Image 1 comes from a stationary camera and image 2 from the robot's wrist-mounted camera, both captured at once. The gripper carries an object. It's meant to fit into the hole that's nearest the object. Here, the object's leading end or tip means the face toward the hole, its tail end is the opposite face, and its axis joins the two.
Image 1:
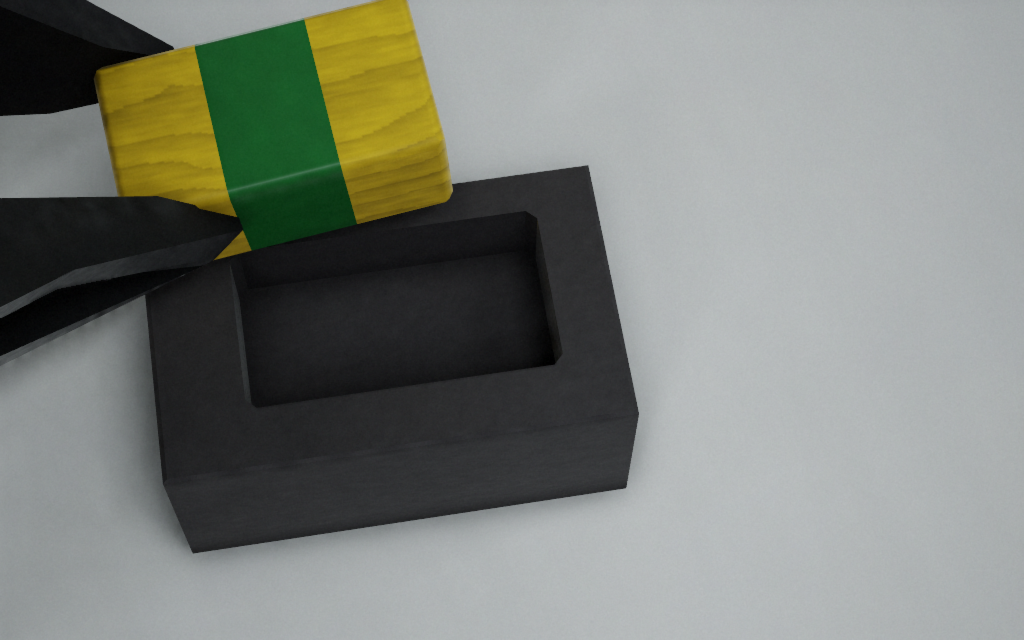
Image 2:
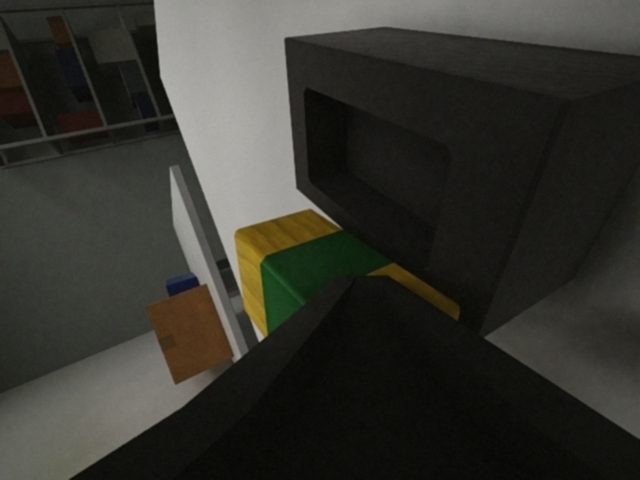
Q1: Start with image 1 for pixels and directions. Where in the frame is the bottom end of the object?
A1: (287, 166)
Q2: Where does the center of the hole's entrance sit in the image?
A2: (394, 307)
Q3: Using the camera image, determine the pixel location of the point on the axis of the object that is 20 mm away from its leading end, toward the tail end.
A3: (268, 109)
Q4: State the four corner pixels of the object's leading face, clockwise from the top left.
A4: (122, 130), (416, 57), (456, 203), (154, 279)
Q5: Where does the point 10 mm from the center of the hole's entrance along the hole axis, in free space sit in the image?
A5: (391, 277)
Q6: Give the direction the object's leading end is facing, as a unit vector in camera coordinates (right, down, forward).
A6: [0.03, 0.33, 0.94]
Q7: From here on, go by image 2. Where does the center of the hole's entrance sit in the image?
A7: (357, 170)
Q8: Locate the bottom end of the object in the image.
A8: (367, 289)
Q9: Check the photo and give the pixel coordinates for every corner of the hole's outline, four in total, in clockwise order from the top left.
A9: (303, 85), (453, 147), (426, 275), (308, 181)
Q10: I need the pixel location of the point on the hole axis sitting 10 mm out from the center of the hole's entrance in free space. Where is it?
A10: (318, 182)
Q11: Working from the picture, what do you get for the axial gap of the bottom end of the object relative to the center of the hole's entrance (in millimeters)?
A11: 5.3 mm
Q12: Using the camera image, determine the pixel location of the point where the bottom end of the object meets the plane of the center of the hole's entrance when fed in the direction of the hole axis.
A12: (386, 281)
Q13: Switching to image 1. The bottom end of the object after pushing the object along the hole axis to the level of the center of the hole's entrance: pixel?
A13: (291, 183)
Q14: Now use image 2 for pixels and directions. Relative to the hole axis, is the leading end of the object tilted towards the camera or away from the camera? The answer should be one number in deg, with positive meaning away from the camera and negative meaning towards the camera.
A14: 6
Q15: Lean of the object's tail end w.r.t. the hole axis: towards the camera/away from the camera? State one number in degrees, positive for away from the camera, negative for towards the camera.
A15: -6
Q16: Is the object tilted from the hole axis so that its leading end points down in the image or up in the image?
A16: down
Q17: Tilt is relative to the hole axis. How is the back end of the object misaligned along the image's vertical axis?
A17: Tilted up
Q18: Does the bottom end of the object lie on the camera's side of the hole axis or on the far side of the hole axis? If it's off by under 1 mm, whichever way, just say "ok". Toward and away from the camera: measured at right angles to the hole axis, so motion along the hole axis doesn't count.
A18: far side
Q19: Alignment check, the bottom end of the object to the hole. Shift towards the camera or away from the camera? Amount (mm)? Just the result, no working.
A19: towards, 6.2 mm
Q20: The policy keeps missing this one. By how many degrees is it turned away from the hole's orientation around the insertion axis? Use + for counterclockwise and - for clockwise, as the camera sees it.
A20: 5°
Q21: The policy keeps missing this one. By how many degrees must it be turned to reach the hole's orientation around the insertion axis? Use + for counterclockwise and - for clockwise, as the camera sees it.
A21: -5°
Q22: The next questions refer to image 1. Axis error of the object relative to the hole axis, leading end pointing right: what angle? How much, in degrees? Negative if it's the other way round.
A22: 3
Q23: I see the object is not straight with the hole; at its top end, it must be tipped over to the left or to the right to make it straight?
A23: It must be tipped to the right.
